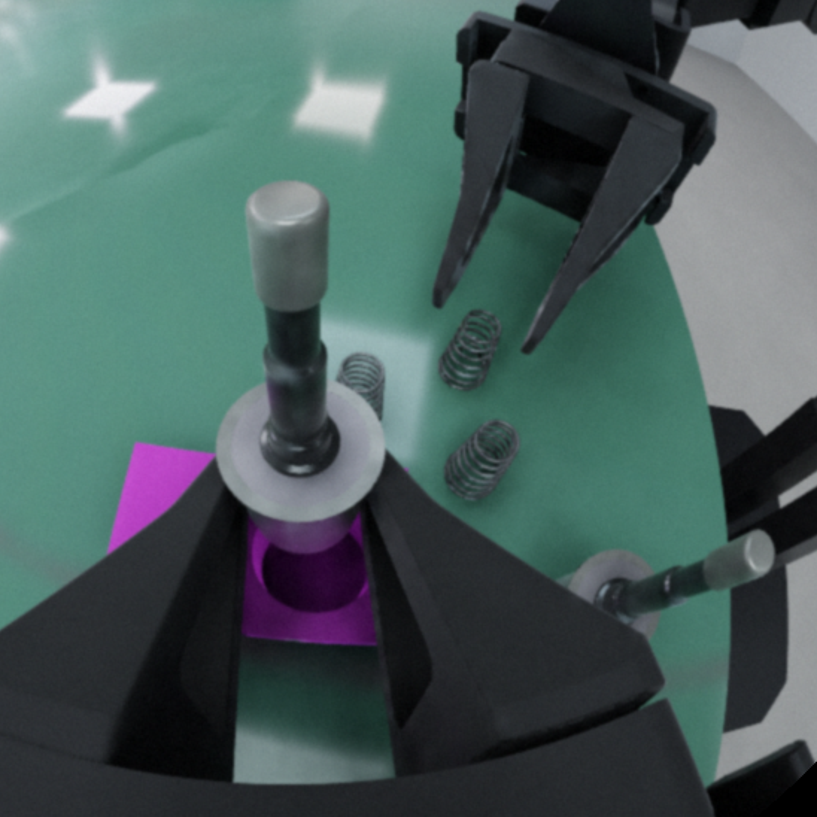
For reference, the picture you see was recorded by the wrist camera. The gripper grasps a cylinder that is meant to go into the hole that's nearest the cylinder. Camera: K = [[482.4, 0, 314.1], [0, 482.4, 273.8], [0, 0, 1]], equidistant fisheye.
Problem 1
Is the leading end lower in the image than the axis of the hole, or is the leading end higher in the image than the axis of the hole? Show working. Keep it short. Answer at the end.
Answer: Leading end at (304, 505), hole at (316, 551)
Gap along the axis ≈ 2.0 mm
Pushed straight in, it lands at (304, 508)
Its miss has a component of 43.4 px toward the top of the picture
Scale that way ≈ 3.96 px/mm
Offset = 43.4 / 3.96 = 11.0 mm
So: Higher
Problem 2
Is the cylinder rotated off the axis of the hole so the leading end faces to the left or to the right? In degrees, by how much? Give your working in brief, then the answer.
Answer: Leading end at (304, 505)
50 mm back along its center line: (296, 388)
If it were straight, that would be at (303, 411)
The difference has a component of 7.3 px to the left
At about 6.74 px/mm, that's 7.3 / 6.74 = 1.1 mm
Its rear end leans asin(1.1 / 50) = 1° that way, so its leading end points to the right
So: Right, 1°
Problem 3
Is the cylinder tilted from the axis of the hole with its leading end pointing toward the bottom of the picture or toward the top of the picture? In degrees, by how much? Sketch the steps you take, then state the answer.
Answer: Leading end at (304, 505)
50 mm back along its center line: (296, 388)
If it were straight, that would be at (303, 411)
The difference has a component of 23.9 px toward the top of the picture
At about 5.85 px/mm, that's 23.9 / 5.85 = 4.1 mm
Its rear end leans asin(4.1 / 50) = 5° that way, so its leading end points toward the bottom of the picture
So: Down, 5°
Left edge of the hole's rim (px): (251, 550)
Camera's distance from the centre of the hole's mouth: 11.7 cm
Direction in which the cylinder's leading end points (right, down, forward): [0.01, 0.75, 0.67]
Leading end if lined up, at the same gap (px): (316, 550)
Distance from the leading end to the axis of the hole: 11.3 mm
